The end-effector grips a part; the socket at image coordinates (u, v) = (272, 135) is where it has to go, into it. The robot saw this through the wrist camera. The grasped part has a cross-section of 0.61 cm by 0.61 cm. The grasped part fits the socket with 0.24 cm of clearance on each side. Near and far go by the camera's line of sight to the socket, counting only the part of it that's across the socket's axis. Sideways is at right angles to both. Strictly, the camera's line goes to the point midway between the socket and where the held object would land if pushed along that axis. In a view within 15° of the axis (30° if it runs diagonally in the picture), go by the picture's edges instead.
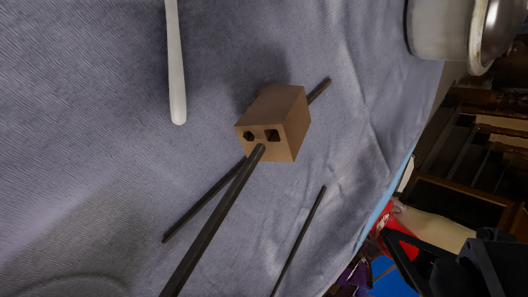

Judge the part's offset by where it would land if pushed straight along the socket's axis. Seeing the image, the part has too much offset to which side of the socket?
The left
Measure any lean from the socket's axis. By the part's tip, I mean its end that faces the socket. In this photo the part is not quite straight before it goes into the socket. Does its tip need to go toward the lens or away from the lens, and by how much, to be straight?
Away from the lens, 8°
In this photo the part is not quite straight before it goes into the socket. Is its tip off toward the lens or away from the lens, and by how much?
Toward the lens, 8°
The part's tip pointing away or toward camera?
toward
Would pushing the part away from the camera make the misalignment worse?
Yes
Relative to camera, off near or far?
Far
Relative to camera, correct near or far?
Near
